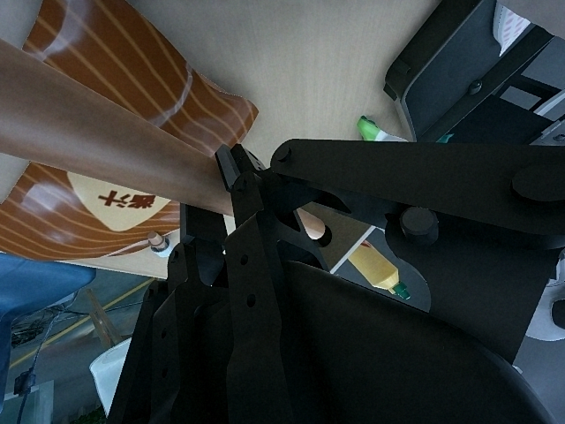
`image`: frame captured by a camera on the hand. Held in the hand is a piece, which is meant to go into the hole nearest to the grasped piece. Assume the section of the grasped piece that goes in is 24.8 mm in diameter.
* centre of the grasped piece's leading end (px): [315, 228]
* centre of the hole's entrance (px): [320, 235]
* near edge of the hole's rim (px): [332, 237]
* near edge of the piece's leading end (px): [325, 229]
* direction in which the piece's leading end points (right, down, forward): [0.51, 0.23, 0.83]
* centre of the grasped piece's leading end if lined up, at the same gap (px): [313, 235]
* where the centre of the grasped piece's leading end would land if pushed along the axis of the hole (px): [322, 229]

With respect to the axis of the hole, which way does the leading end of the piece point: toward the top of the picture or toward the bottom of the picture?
down

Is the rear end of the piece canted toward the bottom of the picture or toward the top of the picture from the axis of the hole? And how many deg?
up, 5°

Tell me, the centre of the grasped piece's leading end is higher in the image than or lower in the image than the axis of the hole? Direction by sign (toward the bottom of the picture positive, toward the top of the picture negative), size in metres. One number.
-0.007

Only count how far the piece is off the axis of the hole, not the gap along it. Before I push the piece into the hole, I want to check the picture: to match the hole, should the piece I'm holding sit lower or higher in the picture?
lower
